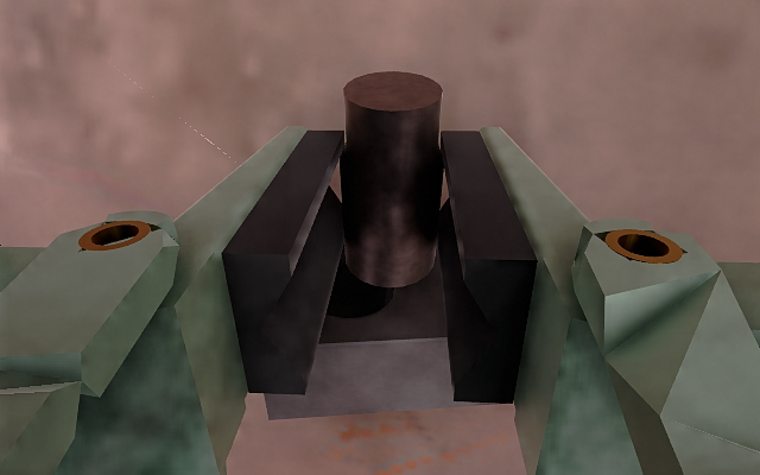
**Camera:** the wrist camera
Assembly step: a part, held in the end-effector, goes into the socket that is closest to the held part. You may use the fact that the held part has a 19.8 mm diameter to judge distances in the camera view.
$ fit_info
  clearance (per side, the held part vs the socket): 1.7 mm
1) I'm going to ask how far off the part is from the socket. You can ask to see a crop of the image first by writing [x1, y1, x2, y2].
[210, 70, 580, 440]
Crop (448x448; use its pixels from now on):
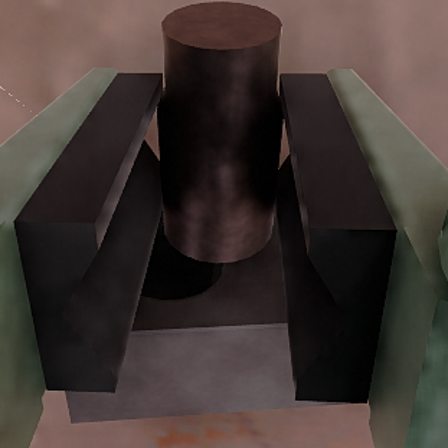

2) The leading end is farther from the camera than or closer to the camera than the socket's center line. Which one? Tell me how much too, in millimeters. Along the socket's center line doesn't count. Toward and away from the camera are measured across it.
Closer, 0.4 mm

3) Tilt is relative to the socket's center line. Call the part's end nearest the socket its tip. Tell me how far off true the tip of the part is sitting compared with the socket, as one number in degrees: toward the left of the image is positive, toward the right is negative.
-4°

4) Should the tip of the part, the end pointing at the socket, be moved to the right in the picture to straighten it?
No

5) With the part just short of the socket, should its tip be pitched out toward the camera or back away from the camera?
Back away from the camera

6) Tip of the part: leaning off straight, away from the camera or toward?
Toward
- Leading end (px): [218, 224]
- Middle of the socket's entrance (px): [168, 251]
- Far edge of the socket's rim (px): [172, 210]
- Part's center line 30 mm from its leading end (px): [220, 75]
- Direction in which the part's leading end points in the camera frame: [0.00, 0.77, 0.64]
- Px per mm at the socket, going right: 5.2
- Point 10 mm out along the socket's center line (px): [169, 215]
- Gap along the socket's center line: 9.0 mm
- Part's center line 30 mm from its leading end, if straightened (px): [234, 81]
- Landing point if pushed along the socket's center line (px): [214, 256]
